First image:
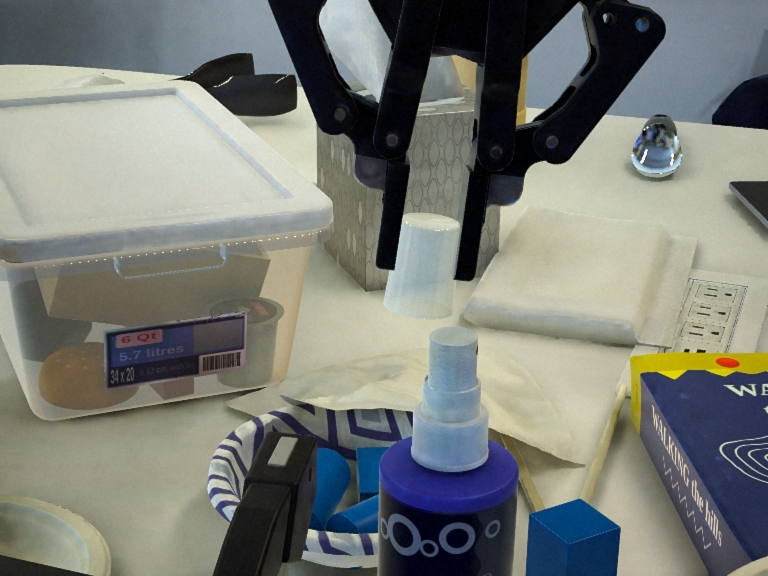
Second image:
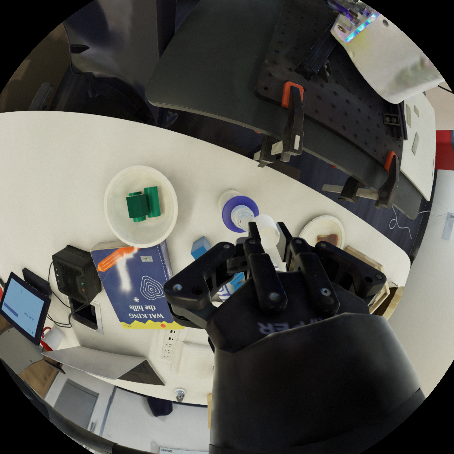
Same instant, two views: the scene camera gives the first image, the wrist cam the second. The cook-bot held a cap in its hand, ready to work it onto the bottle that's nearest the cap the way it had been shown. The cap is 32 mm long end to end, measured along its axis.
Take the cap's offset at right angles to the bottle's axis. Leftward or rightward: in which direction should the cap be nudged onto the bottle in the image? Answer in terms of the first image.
Rightward
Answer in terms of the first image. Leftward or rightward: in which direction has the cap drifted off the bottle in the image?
Leftward
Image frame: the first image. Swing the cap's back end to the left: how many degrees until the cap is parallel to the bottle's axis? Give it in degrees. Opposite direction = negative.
+6
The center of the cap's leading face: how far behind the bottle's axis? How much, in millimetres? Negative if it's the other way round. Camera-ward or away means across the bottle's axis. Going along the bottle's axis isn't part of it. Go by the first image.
-1.3
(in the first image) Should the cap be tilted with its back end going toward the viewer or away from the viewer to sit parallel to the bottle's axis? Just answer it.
Toward
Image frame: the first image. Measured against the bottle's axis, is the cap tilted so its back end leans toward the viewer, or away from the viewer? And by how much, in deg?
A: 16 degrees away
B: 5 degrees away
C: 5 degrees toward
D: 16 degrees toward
B
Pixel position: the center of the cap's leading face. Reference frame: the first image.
[418, 307]
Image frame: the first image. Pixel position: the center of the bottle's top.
[453, 335]
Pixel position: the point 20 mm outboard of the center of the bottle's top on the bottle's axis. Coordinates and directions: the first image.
[455, 282]
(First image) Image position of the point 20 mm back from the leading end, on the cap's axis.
[426, 252]
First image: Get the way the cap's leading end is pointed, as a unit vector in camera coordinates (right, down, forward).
[-0.13, 0.95, 0.30]
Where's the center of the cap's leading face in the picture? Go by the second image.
[262, 225]
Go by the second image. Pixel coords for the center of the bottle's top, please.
[248, 224]
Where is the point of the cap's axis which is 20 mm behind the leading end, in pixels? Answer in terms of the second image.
[266, 233]
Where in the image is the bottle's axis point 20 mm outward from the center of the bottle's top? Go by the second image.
[252, 229]
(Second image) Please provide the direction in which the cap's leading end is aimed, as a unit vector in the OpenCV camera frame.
[0.03, -0.34, 0.94]
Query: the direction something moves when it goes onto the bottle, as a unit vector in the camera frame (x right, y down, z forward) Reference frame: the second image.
[-0.08, -0.26, 0.96]
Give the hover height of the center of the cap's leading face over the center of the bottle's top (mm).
10.5
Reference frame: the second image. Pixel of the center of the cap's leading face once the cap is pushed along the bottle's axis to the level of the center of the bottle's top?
[260, 223]
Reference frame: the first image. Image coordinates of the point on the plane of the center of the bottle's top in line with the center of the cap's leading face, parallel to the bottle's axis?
[417, 335]
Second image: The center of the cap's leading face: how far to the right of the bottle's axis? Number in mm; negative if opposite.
+12.7
